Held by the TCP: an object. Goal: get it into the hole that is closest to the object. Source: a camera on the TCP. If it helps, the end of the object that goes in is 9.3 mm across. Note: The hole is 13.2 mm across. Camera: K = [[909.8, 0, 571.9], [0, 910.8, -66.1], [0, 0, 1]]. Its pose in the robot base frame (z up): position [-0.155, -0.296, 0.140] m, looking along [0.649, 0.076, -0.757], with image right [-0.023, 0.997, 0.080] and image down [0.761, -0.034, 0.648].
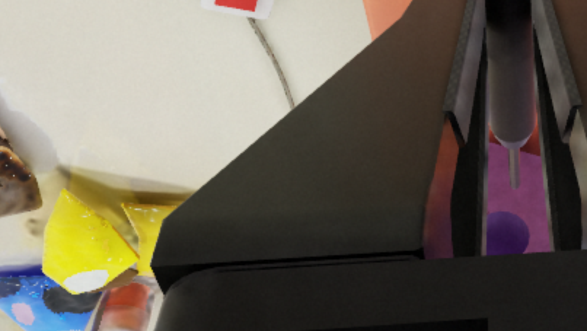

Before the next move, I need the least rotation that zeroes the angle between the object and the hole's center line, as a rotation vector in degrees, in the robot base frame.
[0, -8, 0]
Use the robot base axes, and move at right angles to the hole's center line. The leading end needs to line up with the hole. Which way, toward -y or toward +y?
-y
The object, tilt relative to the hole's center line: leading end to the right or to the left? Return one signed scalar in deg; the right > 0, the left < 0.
0
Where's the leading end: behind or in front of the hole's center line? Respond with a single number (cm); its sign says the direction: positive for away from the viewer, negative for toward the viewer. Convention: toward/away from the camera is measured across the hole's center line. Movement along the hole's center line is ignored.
0.27
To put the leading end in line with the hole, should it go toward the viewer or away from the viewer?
Toward
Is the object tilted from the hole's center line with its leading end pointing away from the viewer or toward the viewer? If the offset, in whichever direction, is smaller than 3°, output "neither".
Away
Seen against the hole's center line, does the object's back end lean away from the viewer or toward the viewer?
Toward
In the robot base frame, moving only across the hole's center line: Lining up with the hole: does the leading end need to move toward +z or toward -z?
+z
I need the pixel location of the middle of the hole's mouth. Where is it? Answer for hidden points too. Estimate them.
[500, 237]
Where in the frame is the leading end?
[515, 189]
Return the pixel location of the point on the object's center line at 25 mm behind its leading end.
[513, 131]
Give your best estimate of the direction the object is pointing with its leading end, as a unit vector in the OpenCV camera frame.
[-0.03, 0.66, 0.75]
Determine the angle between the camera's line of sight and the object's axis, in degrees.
26
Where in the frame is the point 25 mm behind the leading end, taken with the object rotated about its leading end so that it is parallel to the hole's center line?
[513, 116]
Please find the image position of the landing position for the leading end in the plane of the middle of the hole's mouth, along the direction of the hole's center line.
[516, 225]
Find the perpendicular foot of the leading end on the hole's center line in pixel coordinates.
[498, 201]
